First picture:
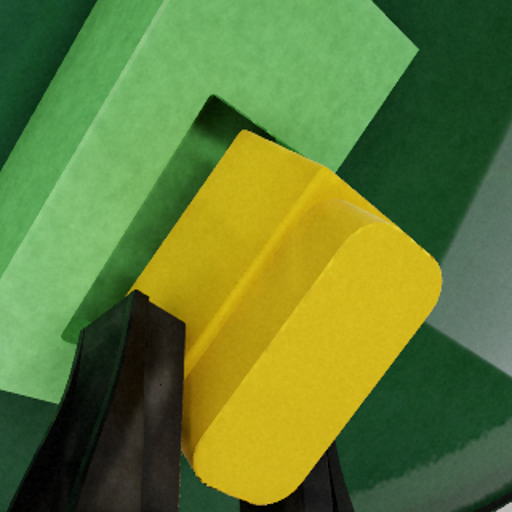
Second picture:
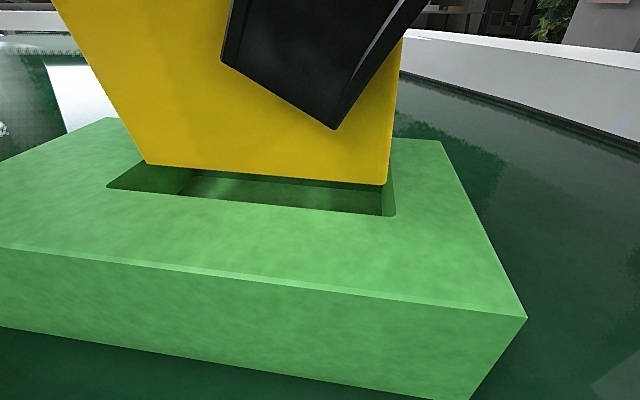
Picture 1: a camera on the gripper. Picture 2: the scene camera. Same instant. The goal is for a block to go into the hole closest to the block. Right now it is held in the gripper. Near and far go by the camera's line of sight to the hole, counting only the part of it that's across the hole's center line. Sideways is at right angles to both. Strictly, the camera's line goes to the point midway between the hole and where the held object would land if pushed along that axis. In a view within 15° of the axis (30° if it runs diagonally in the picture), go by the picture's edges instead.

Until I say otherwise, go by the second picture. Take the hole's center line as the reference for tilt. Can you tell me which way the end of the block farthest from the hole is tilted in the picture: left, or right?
Left
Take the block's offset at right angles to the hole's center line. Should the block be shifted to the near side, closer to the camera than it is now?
Yes
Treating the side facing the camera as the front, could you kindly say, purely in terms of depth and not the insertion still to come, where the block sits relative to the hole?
Behind it
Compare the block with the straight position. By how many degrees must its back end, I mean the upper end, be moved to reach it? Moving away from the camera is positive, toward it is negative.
+7.4°
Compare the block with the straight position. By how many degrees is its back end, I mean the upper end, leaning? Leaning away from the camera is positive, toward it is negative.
-7.4°
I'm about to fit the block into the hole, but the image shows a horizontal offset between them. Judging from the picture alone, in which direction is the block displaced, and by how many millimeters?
Right, 3.2 mm.
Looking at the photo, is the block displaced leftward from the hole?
No
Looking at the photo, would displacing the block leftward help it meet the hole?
Yes
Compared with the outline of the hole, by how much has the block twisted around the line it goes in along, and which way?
Clockwise, 4.6°.
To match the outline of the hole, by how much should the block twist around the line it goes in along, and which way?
Anticlockwise, 4.6°.
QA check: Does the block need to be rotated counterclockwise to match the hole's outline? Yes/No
Yes
